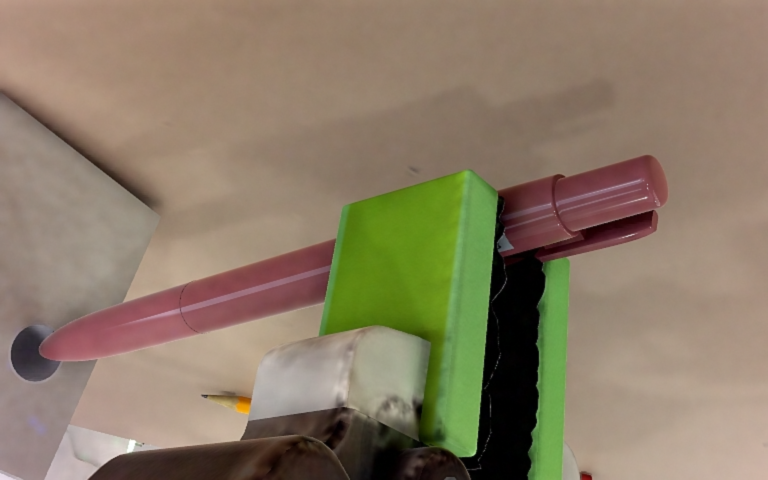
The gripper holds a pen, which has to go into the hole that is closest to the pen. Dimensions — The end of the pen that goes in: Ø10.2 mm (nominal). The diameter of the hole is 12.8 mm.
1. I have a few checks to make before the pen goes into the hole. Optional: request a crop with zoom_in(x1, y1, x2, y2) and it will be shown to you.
zoom_in(0, 240, 190, 430)
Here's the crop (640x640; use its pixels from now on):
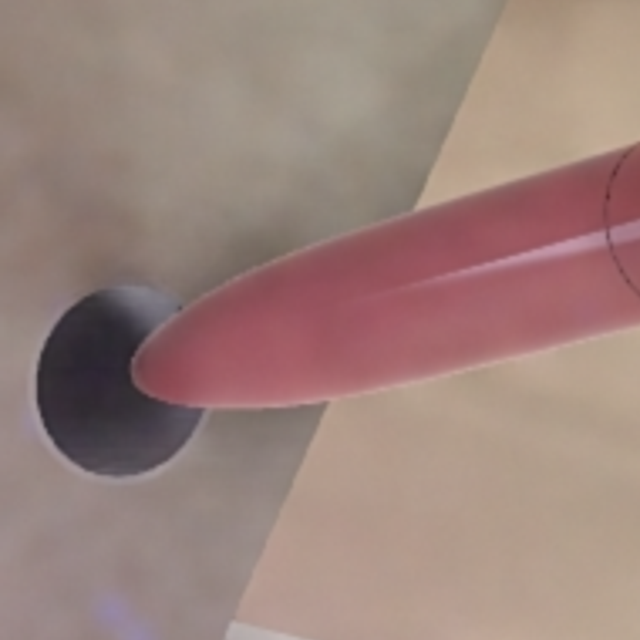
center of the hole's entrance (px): x=125, y=380
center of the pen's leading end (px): x=151, y=370
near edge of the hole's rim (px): x=35, y=383
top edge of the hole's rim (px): x=127, y=285
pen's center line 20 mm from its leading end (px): x=321, y=323
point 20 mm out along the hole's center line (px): x=307, y=376
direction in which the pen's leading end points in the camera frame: [-0.78, 0.23, 0.59]
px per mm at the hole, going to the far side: 13.6
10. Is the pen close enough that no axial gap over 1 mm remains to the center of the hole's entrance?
yes
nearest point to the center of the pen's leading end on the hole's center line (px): x=132, y=380
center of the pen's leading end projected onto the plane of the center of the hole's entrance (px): x=144, y=370
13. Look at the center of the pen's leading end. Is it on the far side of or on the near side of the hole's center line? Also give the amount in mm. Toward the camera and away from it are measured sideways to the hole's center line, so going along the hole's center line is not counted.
1.4 mm to the far side
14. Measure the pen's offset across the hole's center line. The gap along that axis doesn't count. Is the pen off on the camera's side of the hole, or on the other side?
the other side
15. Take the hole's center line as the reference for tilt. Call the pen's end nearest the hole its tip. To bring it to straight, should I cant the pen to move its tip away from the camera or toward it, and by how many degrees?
Tip toward the camera, 3°
